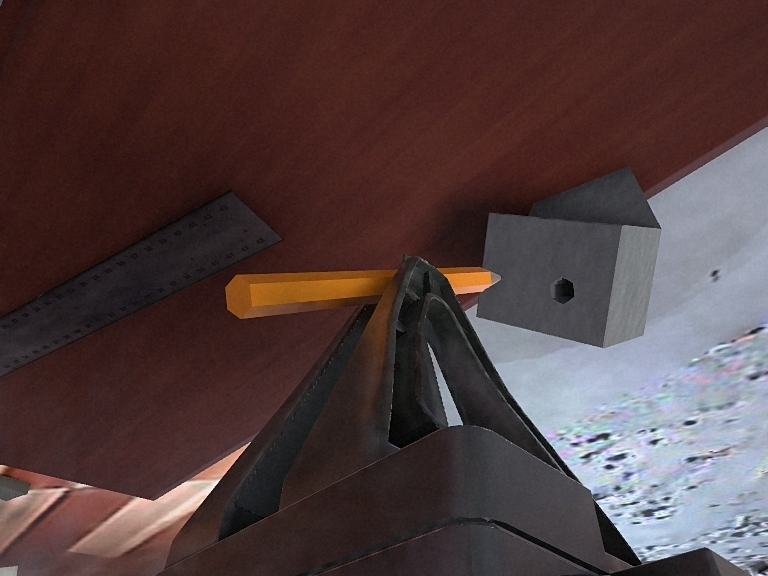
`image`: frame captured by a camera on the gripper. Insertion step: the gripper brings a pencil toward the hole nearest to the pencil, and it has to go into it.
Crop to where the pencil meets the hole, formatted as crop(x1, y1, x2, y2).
crop(450, 190, 620, 360)
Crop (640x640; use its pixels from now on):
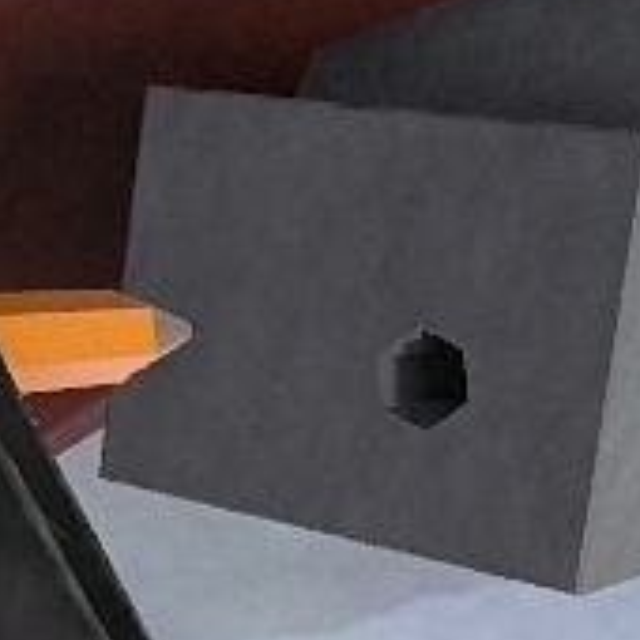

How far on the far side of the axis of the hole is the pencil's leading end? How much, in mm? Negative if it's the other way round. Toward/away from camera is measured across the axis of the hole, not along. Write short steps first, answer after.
Leading end at (201, 329), hole at (421, 379)
Gap along the axis ≈ 28.7 mm
Pushed straight in, it lands at (349, 319)
Its miss has a component of 66.6 px away from the camera
Scale that way ≈ 9.47 px/mm
Offset = 66.6 / 9.47 = 7.0 mm
So: 7.0

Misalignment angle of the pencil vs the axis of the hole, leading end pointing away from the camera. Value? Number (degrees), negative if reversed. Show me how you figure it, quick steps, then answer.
If it were straight, the pencil would be seen about 30° from end-on
It's seen about 24° from end-on
Its back end leans 30 - 24 = 6° toward the camera, so its leading end points away from the camera
So: 6
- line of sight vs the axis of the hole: 25°
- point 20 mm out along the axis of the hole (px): (325, 390)
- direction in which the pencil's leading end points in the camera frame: [0.59, -0.05, 0.80]
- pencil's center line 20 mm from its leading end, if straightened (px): (77, 337)
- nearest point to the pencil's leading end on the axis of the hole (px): (278, 395)
